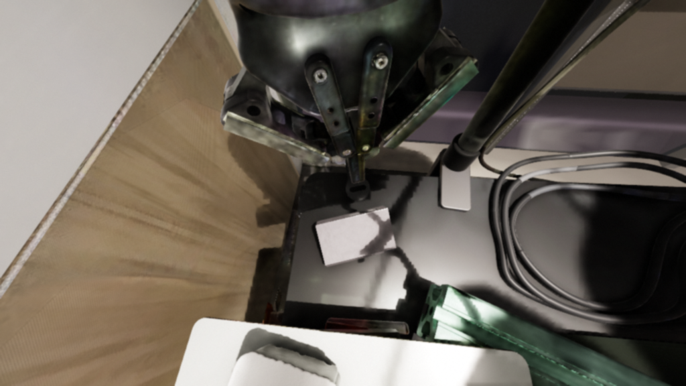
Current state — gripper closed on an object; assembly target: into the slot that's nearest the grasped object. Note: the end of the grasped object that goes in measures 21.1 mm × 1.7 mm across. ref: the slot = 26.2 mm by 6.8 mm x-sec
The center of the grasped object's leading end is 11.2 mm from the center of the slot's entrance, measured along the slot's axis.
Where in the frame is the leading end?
(360, 200)
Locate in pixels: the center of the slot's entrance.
(362, 212)
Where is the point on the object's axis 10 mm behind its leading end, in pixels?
(357, 189)
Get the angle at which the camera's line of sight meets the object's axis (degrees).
80.5
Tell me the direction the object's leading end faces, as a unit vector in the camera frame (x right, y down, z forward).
[0.21, 0.97, 0.12]
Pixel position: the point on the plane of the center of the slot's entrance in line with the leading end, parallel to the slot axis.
(363, 212)
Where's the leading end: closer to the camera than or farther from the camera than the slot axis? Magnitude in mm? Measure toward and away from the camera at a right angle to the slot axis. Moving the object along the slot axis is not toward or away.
Can't tell exactly from this view: somewhere between 12 mm closer and 6 mm farther. A closer look or another angle would help.
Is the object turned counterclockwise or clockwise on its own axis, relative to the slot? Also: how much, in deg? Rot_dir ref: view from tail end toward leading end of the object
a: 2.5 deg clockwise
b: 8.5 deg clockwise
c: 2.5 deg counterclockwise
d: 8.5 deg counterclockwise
b
